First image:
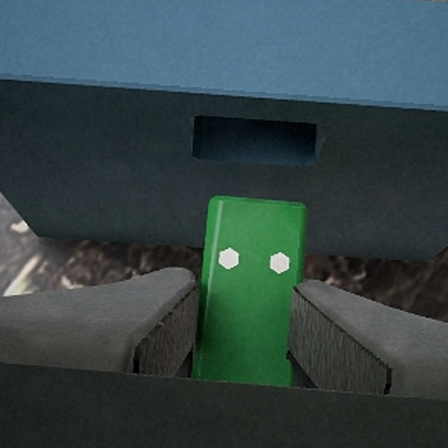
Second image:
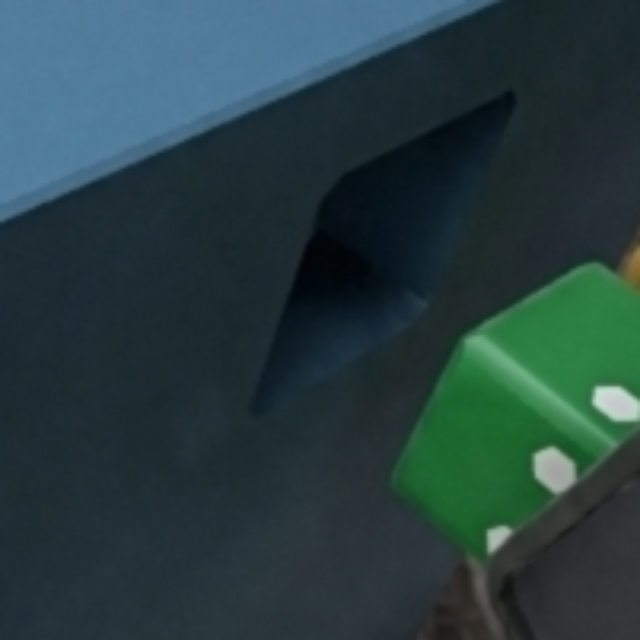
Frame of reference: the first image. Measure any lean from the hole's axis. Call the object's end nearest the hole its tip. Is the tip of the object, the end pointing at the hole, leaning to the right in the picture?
Yes

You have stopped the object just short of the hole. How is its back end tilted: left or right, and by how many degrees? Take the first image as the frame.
Left, 2°

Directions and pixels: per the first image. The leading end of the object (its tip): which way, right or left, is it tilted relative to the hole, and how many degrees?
Right, 2°

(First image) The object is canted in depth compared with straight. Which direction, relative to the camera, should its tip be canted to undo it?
Away from the camera

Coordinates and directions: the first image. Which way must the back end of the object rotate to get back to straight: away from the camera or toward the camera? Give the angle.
Toward the camera, 2°

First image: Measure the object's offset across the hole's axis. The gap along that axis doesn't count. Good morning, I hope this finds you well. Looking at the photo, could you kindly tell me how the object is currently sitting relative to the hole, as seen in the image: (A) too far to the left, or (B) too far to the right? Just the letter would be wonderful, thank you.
B

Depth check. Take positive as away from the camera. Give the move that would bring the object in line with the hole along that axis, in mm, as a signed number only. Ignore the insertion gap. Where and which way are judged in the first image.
-3.1

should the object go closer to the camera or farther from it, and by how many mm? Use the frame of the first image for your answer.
closer to the camera, 3.1 mm

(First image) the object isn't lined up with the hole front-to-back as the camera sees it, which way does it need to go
forward, toward the camera
